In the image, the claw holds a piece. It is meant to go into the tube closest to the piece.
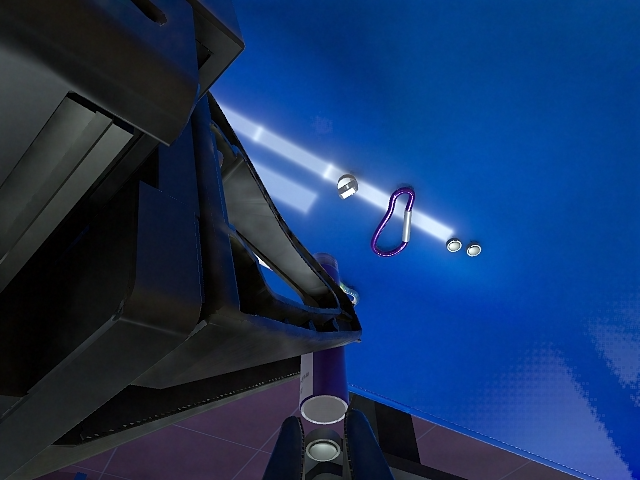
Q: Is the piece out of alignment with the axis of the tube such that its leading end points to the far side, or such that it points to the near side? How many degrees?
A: 6.3 deg to the far side
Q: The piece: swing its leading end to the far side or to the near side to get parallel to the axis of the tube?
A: near side
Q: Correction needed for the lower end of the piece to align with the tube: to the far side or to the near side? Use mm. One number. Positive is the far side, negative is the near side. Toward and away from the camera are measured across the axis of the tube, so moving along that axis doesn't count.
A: -1.7
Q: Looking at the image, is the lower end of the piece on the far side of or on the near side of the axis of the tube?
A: far side
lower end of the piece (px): (322, 439)
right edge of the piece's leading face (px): (341, 438)
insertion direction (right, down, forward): [0.00, -0.56, 0.83]
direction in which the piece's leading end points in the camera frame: [-0.01, -0.47, 0.88]
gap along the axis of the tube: 6.7 mm
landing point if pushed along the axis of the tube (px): (322, 413)
